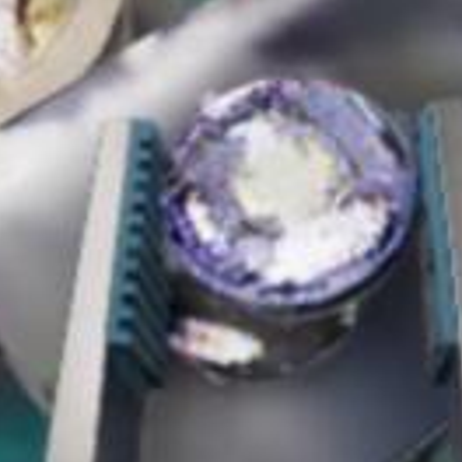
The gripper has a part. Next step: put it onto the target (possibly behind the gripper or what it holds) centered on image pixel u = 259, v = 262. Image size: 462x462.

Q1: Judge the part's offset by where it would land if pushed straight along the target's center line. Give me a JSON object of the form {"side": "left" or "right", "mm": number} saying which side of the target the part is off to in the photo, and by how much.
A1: {"side": "right", "mm": 5.1}
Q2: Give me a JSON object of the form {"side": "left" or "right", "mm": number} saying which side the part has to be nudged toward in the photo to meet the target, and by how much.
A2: {"side": "left", "mm": 5.1}
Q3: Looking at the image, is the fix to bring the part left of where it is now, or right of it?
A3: The fix is to bring it left.
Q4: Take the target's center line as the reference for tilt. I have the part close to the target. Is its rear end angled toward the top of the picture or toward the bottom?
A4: Top
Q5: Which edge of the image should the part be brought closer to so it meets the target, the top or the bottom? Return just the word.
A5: bottom
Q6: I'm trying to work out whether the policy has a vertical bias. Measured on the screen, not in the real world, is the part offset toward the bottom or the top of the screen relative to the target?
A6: Top
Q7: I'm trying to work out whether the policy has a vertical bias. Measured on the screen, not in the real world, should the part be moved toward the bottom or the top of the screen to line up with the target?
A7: Bottom
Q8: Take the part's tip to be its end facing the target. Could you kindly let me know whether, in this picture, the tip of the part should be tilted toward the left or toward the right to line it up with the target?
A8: The tip should be tilted toward the left.
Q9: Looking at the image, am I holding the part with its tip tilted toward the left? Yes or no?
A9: No
